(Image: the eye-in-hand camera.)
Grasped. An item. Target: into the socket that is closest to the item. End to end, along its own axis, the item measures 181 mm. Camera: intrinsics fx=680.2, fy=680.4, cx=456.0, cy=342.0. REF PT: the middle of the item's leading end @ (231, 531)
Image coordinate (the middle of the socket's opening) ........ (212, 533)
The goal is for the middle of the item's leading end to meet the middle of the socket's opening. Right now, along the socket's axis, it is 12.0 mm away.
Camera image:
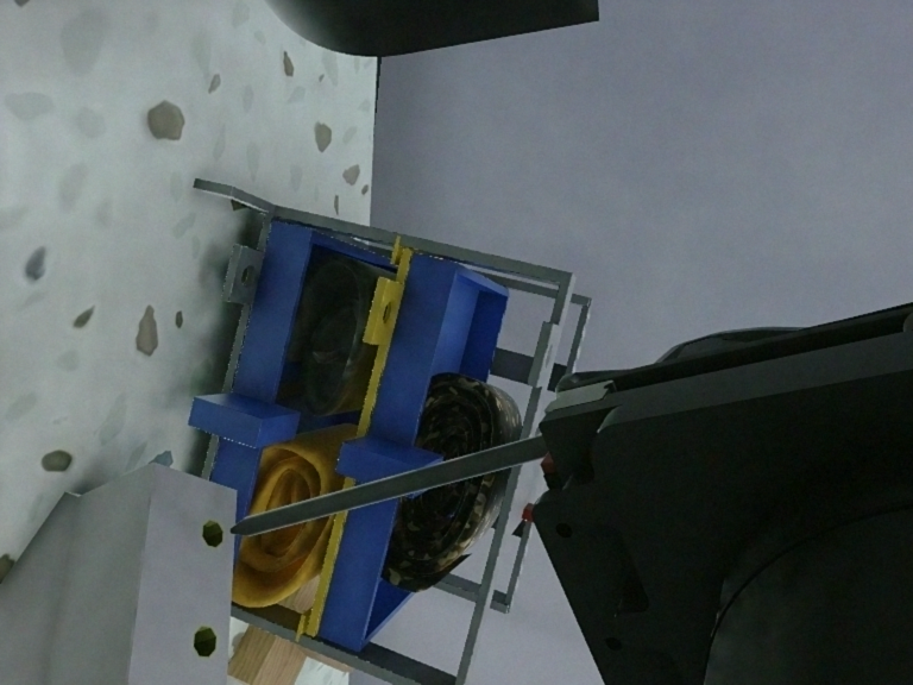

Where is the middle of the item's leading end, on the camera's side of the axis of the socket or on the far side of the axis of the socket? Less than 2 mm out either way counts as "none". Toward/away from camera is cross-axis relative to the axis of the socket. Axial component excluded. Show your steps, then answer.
Leading end at (231, 531), socket at (212, 533)
Gap along the axis ≈ 12.0 mm
Pushed straight in, it lands at (206, 540)
Its miss has a component of 7.9 px towards the camera
Scale that way ≈ 2.23 px/mm
Offset = 7.9 / 2.23 = 3.5 mm
Final answer: camera's side
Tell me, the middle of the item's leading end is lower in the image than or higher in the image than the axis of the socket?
lower
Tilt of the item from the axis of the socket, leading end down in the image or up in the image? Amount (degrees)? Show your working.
Leading end at (231, 531)
50 mm back along its center line: (350, 498)
If it were straight, that would be at (347, 486)
The difference has a component of 12.3 px down in the image
At about 3.23 px/mm, that's 12.3 / 3.23 = 3.8 mm
Its back end leans asin(3.8 / 50) = 4° that way, so its leading end points up in the image
Final answer: 4° up
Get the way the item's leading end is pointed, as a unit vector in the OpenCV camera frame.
[-0.87, 0.31, 0.38]
